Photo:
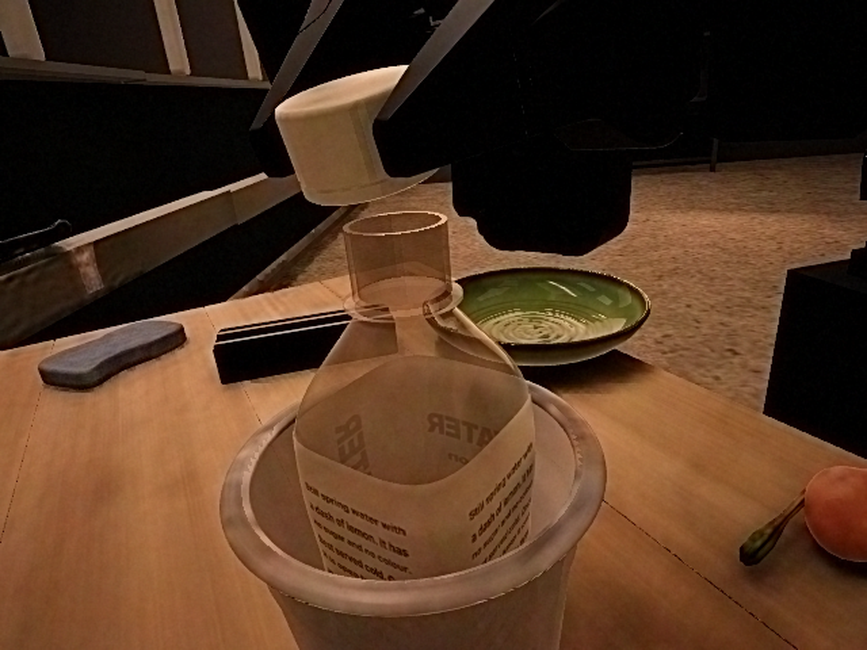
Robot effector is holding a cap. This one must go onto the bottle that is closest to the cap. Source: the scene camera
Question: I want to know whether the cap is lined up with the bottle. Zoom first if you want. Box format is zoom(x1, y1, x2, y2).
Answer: zoom(210, 70, 480, 340)
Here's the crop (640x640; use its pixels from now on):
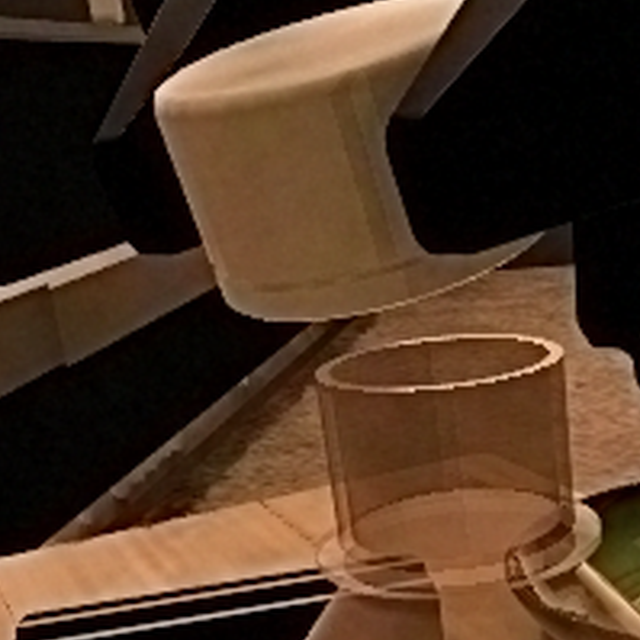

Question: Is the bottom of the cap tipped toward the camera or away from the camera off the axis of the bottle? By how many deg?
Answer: away, 11°
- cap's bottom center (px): [391, 249]
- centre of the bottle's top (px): [439, 360]

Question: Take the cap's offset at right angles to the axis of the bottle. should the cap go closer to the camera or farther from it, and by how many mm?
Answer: farther from the camera, 3.0 mm

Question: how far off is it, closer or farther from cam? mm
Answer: closer, 3.0 mm
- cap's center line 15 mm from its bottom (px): [342, 86]

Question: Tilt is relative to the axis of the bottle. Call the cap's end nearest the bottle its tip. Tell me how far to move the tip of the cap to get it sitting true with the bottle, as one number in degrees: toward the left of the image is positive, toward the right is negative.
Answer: 10°

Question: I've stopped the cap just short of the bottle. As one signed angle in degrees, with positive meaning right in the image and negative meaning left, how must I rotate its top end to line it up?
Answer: 10°
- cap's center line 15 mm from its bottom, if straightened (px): [371, 78]
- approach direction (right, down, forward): [0.08, 0.92, 0.38]
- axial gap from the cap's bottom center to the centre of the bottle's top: 11.5 mm
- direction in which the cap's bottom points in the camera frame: [0.23, 0.81, 0.54]
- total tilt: 14°
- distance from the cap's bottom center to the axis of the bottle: 4.6 mm
